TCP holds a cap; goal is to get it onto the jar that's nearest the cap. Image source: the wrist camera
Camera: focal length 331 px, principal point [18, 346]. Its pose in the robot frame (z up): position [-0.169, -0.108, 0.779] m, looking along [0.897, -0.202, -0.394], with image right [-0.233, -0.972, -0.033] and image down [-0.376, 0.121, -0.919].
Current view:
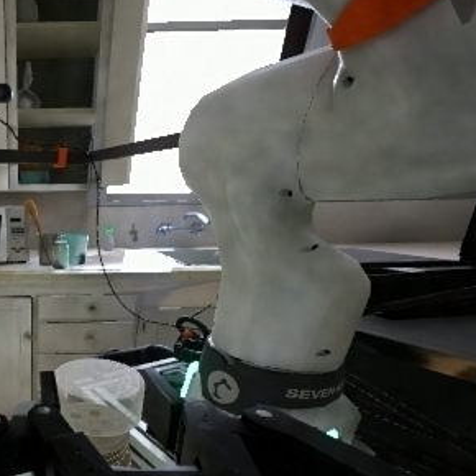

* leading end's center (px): [95, 408]
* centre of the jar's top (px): [89, 422]
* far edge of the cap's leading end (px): [96, 386]
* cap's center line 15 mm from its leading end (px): [97, 382]
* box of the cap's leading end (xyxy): [51, 386, 141, 436]
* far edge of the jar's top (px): [91, 401]
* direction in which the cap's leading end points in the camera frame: [0.04, 0.92, 0.39]
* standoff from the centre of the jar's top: 9 mm
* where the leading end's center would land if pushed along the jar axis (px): [94, 422]
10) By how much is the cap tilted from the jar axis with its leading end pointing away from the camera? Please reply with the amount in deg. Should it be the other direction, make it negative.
0
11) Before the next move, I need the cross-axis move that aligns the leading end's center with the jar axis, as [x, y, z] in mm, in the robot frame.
[1.2, 2.0, 0.0]
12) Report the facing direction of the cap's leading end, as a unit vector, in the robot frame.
[0.00, -0.01, -1.00]
